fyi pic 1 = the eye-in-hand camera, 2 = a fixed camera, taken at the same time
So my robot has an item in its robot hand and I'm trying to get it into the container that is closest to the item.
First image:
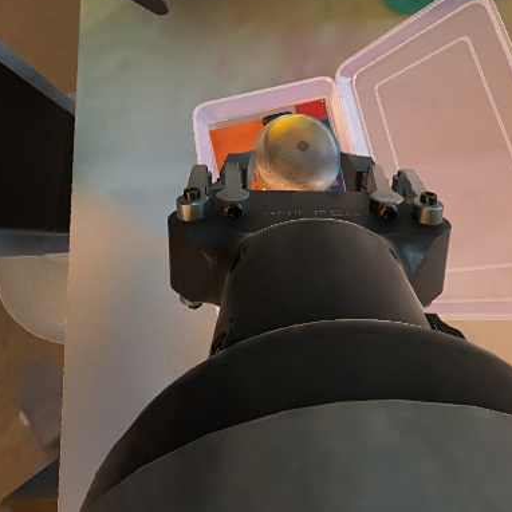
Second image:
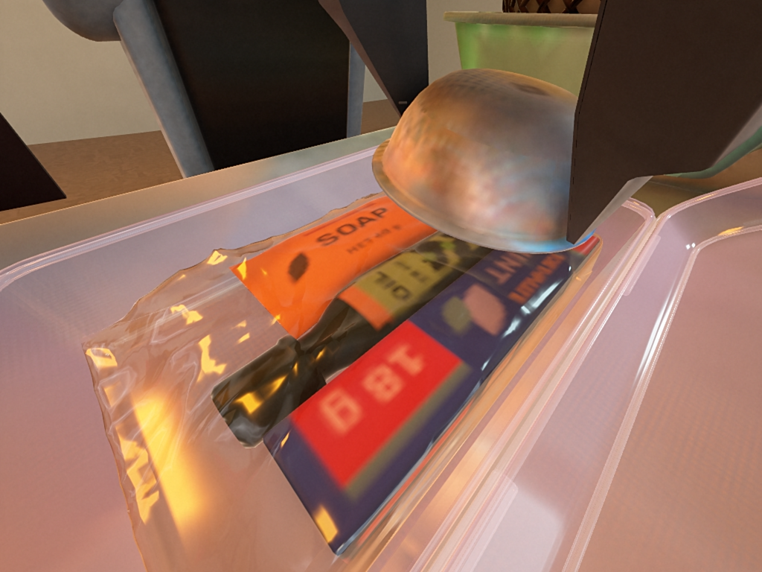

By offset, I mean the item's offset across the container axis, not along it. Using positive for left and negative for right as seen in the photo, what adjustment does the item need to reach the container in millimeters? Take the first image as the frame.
+11 mm
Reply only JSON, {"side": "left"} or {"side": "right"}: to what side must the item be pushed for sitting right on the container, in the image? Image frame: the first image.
{"side": "left"}
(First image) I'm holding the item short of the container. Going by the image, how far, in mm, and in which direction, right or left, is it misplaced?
11 mm, right
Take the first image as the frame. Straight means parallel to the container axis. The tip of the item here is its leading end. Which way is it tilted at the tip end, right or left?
left
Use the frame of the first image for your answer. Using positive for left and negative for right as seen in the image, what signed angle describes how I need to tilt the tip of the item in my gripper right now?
-8°
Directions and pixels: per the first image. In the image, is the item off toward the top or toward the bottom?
Top
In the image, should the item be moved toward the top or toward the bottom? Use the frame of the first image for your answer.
Bottom
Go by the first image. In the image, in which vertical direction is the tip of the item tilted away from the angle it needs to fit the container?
Down
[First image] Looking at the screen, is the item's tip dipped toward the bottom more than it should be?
Yes
